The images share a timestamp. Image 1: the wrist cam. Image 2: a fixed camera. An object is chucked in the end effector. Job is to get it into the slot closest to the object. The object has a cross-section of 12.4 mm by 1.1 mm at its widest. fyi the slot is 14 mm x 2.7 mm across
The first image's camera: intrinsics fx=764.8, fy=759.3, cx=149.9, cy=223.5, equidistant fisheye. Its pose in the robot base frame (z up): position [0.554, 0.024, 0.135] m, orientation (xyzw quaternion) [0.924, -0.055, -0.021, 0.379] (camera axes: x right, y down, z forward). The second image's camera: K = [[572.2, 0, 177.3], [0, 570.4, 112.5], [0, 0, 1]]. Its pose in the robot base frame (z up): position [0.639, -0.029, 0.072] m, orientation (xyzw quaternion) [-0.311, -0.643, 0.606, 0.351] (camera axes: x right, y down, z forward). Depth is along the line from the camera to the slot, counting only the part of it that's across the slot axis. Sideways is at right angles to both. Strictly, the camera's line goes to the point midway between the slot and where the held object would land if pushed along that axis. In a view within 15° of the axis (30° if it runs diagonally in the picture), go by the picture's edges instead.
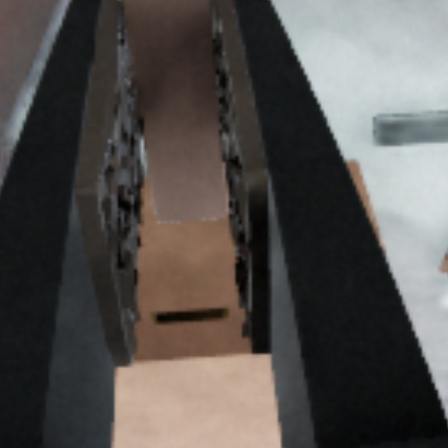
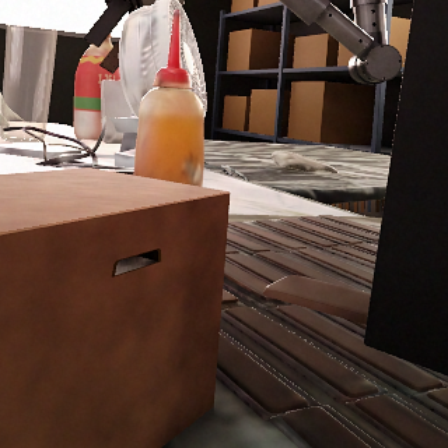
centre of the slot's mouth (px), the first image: x=190, y=316
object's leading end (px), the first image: x=191, y=221
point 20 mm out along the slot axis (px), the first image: x=182, y=248
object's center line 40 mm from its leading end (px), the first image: x=168, y=12
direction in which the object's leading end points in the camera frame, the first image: [0.11, 0.71, 0.69]
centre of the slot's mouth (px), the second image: x=138, y=261
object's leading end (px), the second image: x=275, y=282
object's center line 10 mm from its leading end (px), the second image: x=334, y=298
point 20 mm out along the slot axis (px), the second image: x=226, y=285
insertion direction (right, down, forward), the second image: [-0.82, -0.07, 0.56]
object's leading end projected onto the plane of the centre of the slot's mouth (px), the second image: x=131, y=245
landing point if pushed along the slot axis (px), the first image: x=203, y=329
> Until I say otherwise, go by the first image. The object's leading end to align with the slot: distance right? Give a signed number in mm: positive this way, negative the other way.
-2.3
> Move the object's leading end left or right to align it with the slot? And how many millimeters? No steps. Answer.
left, 2.3 mm
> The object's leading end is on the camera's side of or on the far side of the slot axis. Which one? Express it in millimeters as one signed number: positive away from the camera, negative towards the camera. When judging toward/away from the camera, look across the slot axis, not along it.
-3.8
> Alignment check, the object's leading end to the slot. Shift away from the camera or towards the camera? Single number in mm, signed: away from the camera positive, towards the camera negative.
3.8
